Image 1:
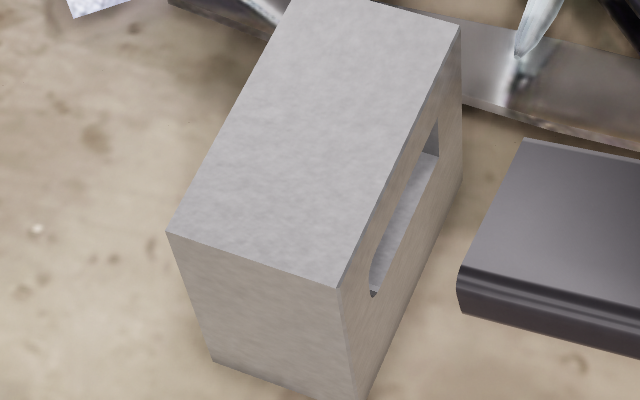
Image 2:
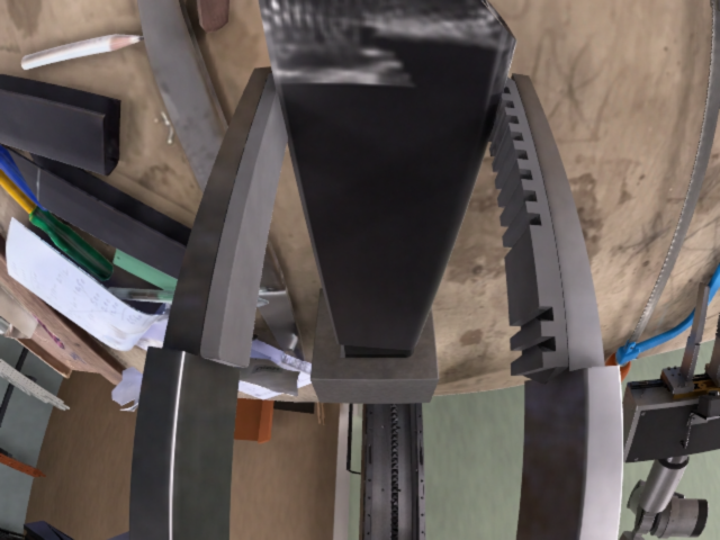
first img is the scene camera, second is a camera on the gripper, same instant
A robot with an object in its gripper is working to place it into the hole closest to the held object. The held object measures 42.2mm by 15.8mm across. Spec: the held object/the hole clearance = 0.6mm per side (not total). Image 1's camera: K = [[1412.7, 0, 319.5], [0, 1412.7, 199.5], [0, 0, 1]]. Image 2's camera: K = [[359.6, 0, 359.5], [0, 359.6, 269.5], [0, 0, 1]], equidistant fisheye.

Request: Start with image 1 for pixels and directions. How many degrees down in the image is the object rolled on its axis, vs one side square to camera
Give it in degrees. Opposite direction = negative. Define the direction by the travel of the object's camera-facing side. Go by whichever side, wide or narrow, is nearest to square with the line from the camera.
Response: -34.7
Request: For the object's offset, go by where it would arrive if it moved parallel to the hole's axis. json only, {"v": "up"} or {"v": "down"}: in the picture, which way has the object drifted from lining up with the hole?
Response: {"v": "up"}
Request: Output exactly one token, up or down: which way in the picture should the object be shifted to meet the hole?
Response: down
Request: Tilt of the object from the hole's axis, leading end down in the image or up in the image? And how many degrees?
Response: 4.2° down
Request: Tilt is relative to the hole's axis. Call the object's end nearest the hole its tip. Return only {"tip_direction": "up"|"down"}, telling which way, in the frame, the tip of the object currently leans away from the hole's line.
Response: {"tip_direction": "down"}
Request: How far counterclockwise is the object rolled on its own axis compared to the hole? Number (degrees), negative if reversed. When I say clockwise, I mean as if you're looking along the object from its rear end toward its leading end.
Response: -4.4
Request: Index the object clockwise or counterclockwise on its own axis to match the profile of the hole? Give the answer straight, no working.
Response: Counterclockwise
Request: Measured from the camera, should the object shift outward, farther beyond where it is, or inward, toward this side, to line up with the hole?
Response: Outward
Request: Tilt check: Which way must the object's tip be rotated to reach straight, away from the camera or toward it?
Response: The tip must be rotated 10.1° toward the camera.
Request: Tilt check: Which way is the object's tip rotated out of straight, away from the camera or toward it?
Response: The tip is rotated 10.1° away from the camera.
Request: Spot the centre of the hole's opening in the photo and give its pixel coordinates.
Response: (404, 210)
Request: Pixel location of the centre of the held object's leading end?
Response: (494, 228)
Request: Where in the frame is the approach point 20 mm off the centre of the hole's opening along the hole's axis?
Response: (486, 236)
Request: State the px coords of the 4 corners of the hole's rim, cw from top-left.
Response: (437, 116), (439, 157), (371, 305), (366, 269)
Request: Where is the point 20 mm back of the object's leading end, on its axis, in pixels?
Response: (579, 248)
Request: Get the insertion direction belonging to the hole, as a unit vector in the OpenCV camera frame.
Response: [-0.91, -0.29, 0.28]
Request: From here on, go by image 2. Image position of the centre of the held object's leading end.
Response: (378, 333)
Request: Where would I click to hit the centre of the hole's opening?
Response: (377, 345)
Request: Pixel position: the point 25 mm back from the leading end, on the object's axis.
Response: (379, 316)
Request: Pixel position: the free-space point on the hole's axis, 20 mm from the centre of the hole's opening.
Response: (377, 327)
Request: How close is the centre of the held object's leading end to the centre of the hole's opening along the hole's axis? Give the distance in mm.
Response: 21.9 mm
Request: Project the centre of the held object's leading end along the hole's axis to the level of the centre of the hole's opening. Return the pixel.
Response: (378, 352)
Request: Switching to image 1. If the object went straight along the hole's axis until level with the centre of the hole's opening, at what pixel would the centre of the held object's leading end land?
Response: (403, 200)
